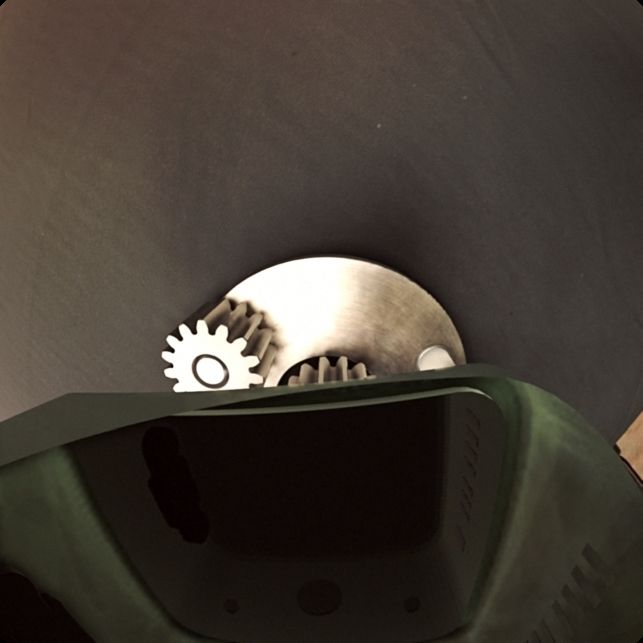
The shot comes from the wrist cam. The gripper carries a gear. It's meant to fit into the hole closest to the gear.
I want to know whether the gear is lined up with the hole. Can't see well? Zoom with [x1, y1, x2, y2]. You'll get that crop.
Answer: [240, 280, 470, 510]
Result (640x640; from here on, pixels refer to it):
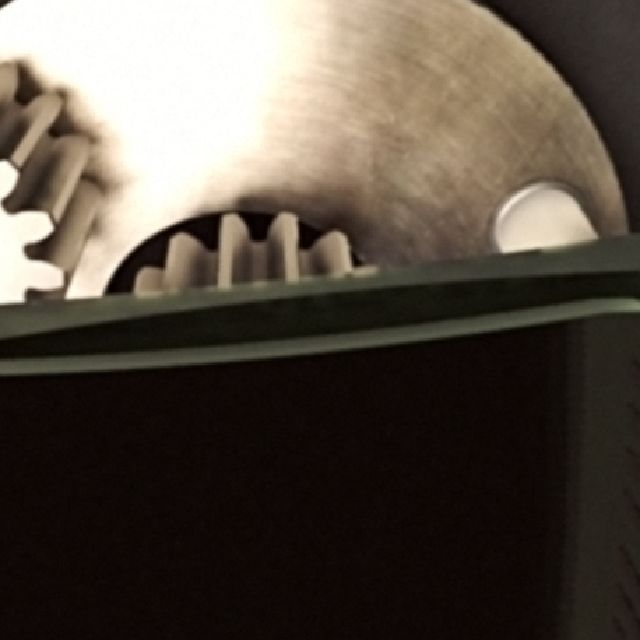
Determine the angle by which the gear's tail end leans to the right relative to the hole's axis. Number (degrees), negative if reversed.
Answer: 1
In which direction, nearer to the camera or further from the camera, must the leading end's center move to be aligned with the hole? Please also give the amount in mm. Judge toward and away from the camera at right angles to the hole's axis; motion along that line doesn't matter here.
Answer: Further, 8.7 mm
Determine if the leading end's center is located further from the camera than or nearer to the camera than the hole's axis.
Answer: Nearer
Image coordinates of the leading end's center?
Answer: [259, 326]
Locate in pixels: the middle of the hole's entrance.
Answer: [243, 340]
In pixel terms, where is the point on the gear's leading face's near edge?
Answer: [264, 209]
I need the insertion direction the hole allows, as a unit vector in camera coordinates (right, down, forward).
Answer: [0.05, -0.37, 0.93]
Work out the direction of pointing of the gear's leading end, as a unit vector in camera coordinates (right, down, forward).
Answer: [0.03, -0.37, 0.93]
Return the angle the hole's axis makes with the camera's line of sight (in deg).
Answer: 37 degrees
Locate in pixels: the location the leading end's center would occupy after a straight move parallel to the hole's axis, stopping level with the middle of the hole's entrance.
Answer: [260, 299]
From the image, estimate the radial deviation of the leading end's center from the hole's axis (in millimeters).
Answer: 9.1 mm
